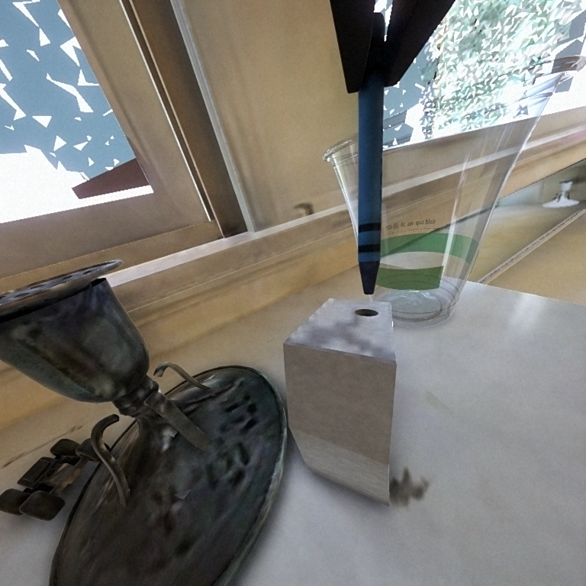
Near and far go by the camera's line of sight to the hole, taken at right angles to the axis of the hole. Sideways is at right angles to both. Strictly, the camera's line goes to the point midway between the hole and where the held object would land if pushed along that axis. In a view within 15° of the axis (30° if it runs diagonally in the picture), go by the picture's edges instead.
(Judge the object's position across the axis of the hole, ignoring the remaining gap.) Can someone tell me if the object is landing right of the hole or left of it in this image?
It's landing right of it.

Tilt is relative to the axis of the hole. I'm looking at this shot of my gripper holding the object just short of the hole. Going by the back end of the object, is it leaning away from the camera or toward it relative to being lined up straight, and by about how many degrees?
Away from the camera, 4°

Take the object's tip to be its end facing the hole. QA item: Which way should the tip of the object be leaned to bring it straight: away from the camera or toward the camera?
The tip should be leaned 4° away from the camera.
